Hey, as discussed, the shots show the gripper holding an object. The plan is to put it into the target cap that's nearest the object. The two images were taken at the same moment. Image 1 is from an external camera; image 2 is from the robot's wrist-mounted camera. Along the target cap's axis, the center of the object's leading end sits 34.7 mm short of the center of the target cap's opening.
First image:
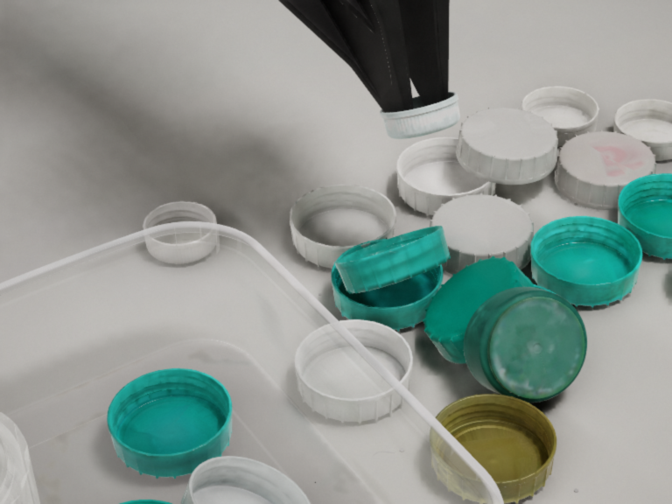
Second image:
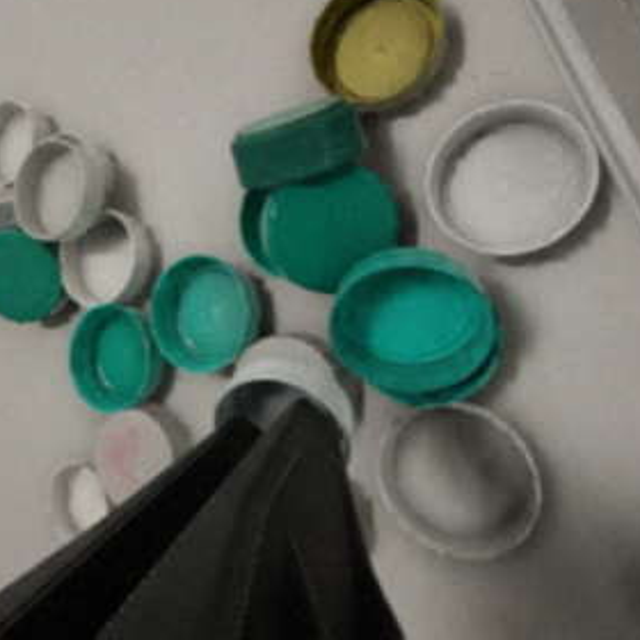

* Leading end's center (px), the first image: (424,129)
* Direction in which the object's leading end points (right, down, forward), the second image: [0.33, -0.40, 0.85]
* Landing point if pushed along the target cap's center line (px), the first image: (456,222)

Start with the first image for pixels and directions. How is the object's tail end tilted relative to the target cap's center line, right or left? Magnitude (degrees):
5° right

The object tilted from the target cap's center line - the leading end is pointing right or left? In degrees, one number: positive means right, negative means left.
-5

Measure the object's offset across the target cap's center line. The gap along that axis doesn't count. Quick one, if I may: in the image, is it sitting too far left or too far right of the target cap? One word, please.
right

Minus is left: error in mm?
25 mm
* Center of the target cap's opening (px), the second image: (408,333)
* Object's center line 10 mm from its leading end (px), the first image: (418,102)
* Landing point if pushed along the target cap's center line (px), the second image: (309,311)
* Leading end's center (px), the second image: (290,406)
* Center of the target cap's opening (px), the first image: (388,244)

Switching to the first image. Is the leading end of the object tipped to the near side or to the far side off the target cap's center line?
Far side

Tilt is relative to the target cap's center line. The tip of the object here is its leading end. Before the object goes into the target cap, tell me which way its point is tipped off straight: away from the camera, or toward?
Away

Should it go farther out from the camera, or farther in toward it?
Farther out from the camera, 5 mm.

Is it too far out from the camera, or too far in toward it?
Too far in toward the camera, 5 mm.

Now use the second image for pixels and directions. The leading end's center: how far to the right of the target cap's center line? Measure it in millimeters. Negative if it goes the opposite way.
-25
